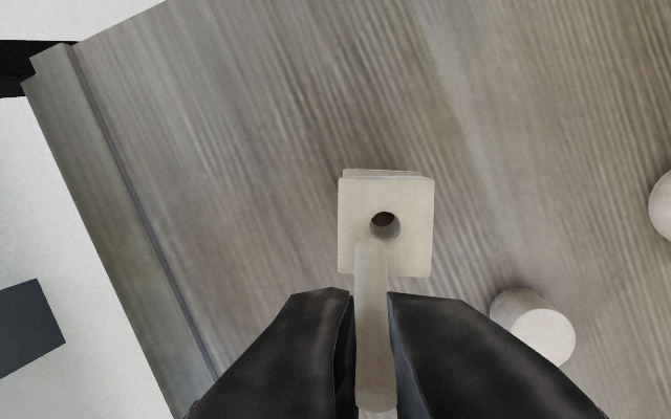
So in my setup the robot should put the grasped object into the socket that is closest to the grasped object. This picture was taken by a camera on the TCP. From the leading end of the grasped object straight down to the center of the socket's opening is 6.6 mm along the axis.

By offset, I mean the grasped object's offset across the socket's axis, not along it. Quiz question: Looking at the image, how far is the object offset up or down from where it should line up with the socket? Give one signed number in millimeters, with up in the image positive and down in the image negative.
-5.5 mm
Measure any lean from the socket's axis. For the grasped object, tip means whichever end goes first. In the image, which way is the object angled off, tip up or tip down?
Tip up
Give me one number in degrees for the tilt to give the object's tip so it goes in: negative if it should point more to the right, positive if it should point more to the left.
-2°
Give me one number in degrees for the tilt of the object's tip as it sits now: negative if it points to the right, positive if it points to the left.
+2°
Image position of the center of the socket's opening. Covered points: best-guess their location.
[385, 226]
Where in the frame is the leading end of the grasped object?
[369, 248]
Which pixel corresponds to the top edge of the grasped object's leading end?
[370, 236]
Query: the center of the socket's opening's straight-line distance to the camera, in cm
11.5 cm
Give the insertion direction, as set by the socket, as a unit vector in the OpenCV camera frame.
[0.10, -0.12, 0.99]
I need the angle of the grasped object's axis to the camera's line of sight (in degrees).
37°
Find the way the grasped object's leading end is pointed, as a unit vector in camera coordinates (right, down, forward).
[0.06, -0.51, 0.86]
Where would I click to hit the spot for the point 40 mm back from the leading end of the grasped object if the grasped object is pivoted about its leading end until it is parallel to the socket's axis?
[368, 297]
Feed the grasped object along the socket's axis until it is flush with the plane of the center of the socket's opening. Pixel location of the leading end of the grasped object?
[370, 244]
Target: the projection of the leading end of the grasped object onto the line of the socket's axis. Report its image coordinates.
[385, 230]
